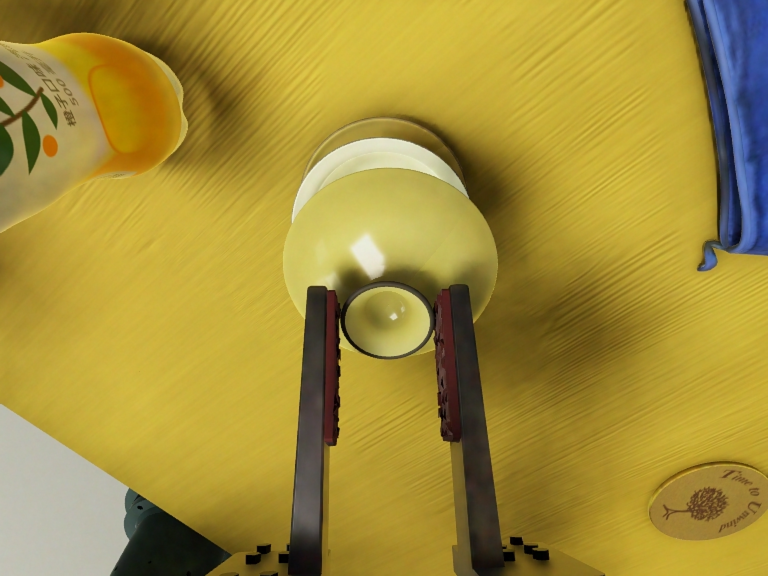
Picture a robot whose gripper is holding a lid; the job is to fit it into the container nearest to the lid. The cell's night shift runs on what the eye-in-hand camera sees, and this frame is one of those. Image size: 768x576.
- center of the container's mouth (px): [382, 232]
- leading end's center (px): [389, 272]
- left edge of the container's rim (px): [294, 223]
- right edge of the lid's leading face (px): [494, 281]
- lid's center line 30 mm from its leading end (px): [387, 321]
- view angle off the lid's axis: 29°
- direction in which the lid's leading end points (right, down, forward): [0.03, -0.51, 0.86]
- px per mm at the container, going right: 2.0
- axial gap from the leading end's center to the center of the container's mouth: 65.5 mm
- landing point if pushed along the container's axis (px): [393, 214]
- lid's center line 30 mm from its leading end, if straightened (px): [386, 316]

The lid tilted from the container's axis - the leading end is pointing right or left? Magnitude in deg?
left, 1°

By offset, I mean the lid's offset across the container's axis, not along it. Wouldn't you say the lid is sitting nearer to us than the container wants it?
Yes

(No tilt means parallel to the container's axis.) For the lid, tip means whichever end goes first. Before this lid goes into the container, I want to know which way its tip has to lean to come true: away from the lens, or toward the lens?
Away from the lens

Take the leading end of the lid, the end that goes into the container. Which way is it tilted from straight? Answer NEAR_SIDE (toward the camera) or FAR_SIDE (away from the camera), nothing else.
NEAR_SIDE
